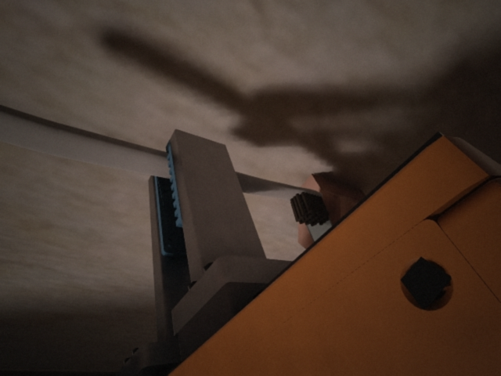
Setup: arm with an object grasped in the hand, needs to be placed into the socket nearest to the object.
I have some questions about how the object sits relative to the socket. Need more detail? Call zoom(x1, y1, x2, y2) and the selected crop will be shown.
zoom(210, 120, 400, 310)
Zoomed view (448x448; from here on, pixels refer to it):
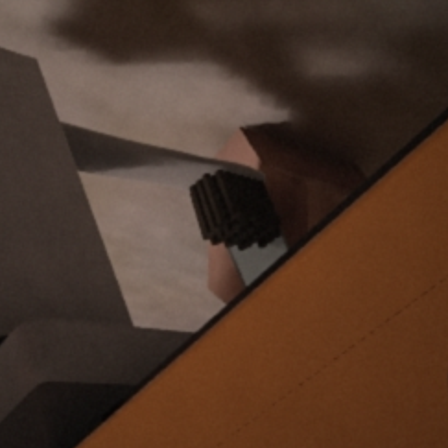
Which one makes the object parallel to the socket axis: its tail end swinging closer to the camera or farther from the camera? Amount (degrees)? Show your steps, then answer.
Leading end at (265, 212)
30 mm back along its center line: (171, 190)
If it were straight, that would be at (163, 186)
The difference has a component of 7.6 px closer to the camera
At about 2.55 px/mm, that's 7.6 / 2.55 = 3.0 mm
Its tail end leans asin(3.0 / 30) = 6° that way, so its leading end points farther from the camera
So: 6° farther
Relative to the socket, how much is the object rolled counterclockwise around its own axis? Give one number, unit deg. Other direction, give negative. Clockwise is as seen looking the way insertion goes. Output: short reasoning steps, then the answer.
Across its leading end, its midline runs from (254, 185) to (276, 242)
Matched to the socket, that would run from (252, 187) to (279, 239)
So it's rolled about 7° clockwise
So: -7
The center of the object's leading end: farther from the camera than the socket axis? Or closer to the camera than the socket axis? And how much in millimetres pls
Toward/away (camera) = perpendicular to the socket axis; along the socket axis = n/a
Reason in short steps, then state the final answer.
Leading end at (265, 212), socket at (254, 240)
Gap along the axis ≈ 4.4 mm
Pushed straight in, it lands at (279, 216)
Its miss has a component of 18.3 px closer to the camera
Scale that way ≈ 2.78 px/mm
Offset = 18.3 / 2.78 = 6.6 mm
So: 6.6 mm closer
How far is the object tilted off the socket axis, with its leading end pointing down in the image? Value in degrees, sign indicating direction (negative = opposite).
-1
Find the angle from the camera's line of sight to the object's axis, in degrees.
43
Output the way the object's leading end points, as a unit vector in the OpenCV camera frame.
[0.81, 0.20, 0.55]
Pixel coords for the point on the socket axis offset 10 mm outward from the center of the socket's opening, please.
(223, 233)
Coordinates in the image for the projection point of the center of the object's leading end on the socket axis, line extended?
(241, 237)
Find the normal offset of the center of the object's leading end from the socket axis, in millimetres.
9.8
